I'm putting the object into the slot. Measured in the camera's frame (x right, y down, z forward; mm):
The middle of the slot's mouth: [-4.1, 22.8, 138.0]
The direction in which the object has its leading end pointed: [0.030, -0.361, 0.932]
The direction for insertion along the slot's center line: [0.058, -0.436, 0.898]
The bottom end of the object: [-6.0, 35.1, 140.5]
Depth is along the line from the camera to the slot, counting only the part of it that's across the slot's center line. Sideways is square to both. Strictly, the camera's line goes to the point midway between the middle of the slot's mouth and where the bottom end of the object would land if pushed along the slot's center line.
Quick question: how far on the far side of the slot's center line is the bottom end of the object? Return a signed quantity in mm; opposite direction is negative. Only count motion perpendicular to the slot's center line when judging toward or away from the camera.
12.3
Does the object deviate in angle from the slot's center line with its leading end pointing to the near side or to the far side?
Far side
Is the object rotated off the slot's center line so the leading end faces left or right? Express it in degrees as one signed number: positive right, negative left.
-1
